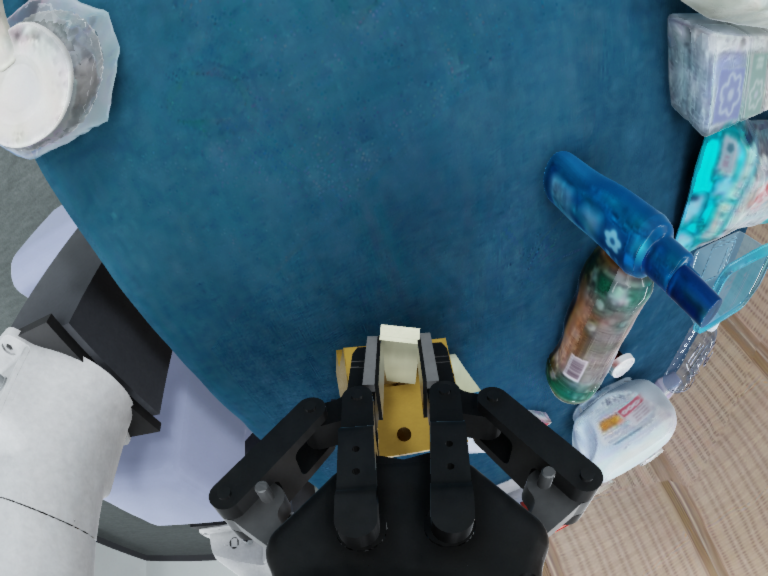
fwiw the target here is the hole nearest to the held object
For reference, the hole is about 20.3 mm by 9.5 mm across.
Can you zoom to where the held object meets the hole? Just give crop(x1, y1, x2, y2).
crop(350, 310, 470, 430)
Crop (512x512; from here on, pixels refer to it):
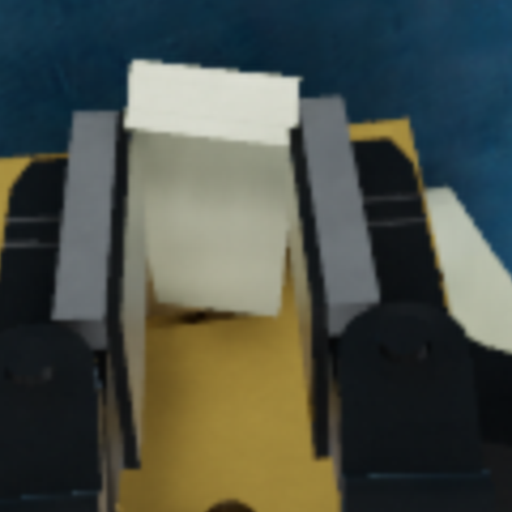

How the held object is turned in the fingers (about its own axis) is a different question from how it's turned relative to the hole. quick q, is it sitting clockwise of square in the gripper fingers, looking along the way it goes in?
yes

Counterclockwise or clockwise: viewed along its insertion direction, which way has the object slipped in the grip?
It has slipped clockwise in the grip.

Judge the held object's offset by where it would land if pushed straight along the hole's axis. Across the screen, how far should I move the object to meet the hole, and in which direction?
4 mm to the left

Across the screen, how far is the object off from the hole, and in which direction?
4 mm to the right

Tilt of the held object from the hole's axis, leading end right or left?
Right

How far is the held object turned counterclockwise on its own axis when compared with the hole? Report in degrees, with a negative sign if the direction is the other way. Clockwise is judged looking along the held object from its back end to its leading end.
-17

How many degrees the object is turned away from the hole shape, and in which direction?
17° clockwise

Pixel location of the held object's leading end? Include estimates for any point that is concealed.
(220, 285)

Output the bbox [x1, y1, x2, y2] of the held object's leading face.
[156, 254, 284, 316]

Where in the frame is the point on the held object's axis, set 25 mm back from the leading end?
(218, 237)

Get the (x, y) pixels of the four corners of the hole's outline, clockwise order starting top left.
(121, 273), (247, 258), (257, 315), (131, 331)

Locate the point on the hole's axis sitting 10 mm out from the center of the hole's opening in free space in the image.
(202, 278)

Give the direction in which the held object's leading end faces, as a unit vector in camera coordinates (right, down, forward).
[0.06, 0.48, 0.87]

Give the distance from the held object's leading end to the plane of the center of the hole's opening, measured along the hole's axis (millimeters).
5

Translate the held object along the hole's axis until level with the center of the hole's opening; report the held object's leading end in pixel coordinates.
(213, 294)

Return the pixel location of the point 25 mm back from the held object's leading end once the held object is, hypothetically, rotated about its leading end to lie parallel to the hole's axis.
(257, 239)

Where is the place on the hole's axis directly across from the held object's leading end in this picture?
(196, 286)
